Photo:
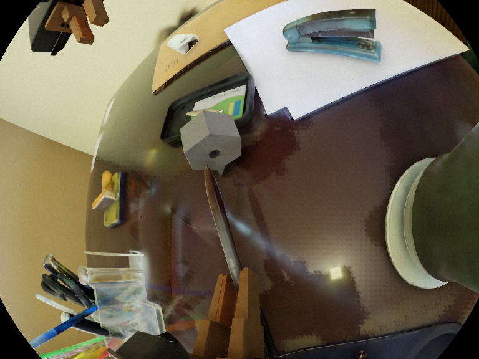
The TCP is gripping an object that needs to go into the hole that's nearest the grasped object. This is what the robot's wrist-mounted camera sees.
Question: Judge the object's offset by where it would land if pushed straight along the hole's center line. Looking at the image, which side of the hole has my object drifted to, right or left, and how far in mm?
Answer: Left, 9.3 mm
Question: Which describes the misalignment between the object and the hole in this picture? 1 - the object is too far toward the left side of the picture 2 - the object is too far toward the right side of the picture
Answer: 1
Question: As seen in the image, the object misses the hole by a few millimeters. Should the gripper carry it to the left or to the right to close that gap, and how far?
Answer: To the right, 9.3 mm
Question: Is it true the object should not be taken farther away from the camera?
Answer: Yes
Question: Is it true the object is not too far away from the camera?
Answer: No
